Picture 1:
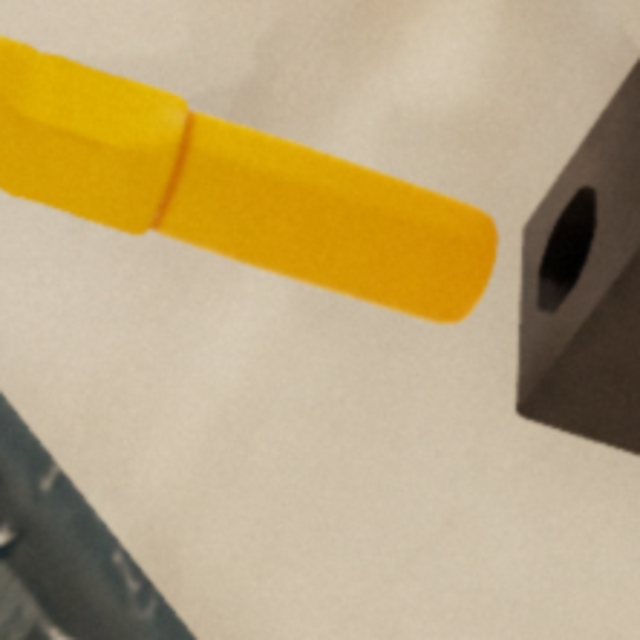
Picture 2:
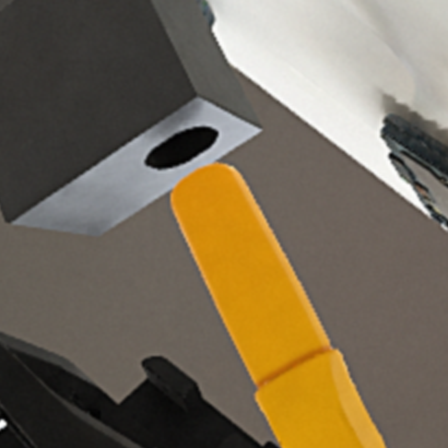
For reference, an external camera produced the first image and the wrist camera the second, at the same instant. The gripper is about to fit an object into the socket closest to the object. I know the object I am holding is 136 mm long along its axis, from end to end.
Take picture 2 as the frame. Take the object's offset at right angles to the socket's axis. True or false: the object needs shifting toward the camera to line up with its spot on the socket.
False
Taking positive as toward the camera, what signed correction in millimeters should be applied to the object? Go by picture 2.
-5 mm
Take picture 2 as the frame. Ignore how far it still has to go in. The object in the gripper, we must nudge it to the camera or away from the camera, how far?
Away from the camera, 5 mm.
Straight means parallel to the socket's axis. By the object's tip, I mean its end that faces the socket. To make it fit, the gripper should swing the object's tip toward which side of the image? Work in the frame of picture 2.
Right
